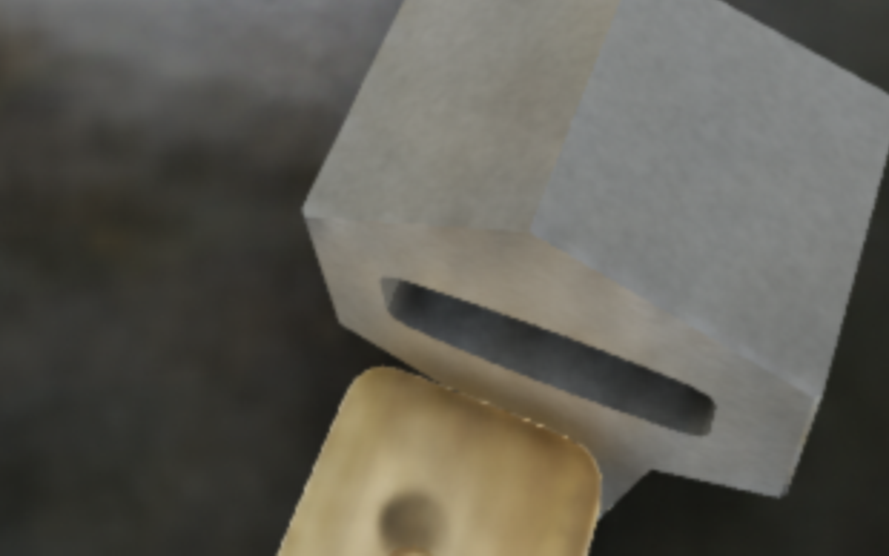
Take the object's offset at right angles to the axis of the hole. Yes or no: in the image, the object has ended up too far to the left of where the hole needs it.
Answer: Yes
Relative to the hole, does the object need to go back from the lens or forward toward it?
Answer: Forward toward the lens, 18.3 mm.
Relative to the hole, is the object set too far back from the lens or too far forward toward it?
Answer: Too far back from the lens, 18.3 mm.
